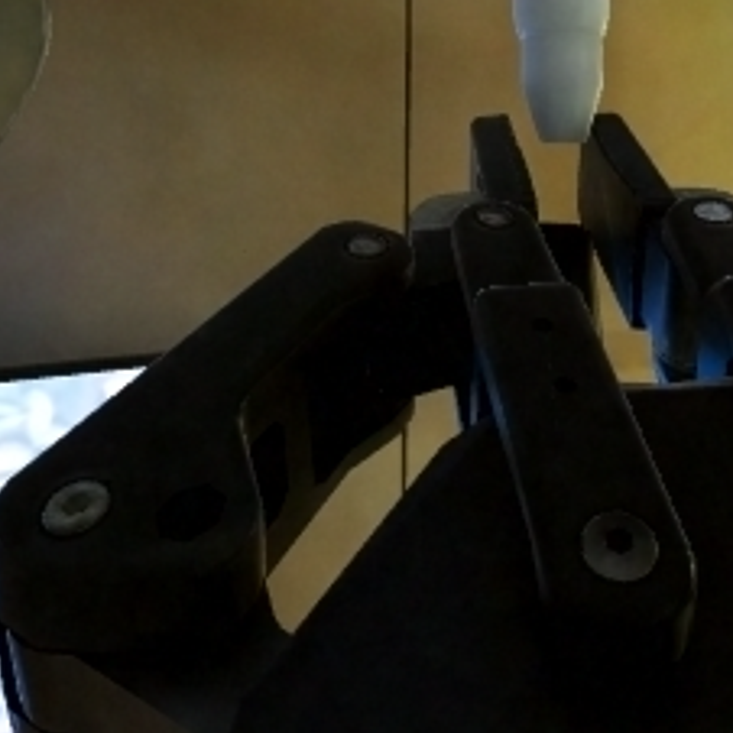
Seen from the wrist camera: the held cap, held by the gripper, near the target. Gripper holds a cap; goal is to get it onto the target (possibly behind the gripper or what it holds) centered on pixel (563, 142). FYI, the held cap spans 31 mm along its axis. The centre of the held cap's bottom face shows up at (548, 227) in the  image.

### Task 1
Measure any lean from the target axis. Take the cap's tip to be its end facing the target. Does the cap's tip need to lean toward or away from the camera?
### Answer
It needs to lean away from the camera.

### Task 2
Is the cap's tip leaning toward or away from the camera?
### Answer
It's leaning toward the camera.

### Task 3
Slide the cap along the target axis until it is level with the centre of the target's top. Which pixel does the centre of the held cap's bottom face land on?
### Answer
(547, 143)
